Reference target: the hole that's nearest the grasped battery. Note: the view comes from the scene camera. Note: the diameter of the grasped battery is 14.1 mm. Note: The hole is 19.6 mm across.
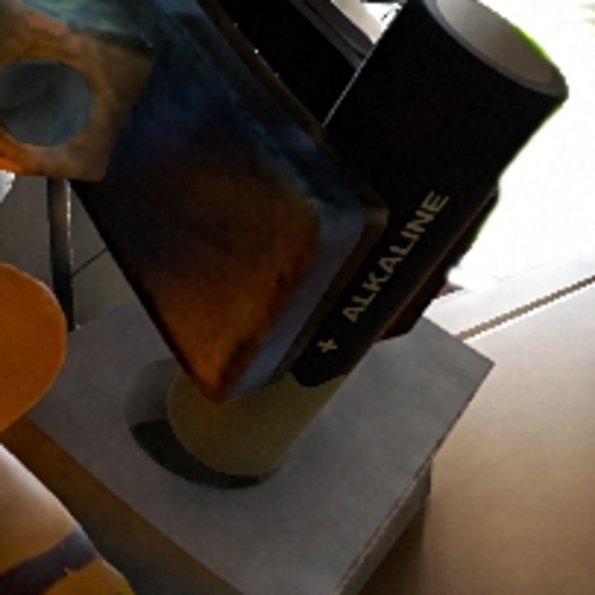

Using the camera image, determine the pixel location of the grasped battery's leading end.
x=224, y=425
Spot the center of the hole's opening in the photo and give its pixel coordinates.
x=208, y=419
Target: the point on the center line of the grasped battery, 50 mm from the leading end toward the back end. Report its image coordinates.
x=493, y=41
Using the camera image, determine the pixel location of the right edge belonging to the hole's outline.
x=290, y=453
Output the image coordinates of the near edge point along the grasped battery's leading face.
x=204, y=473
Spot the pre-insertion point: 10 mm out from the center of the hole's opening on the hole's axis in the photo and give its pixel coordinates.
x=234, y=354
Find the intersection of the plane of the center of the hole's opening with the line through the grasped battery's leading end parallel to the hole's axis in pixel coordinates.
x=217, y=442
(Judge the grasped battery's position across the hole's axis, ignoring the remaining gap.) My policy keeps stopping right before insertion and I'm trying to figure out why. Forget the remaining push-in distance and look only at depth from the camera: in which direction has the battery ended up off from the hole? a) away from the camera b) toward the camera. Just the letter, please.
b
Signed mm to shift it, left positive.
1.8 mm
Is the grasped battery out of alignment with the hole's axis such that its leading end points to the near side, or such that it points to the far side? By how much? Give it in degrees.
Far side, 6.5°
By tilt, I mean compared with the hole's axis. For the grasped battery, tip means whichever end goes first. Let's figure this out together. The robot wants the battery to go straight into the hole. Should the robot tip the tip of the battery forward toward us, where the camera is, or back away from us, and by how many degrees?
Forward toward us, 6.5 degrees.
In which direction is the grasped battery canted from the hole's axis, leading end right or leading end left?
Left
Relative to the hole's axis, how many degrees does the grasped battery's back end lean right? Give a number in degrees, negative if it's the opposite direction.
6.8
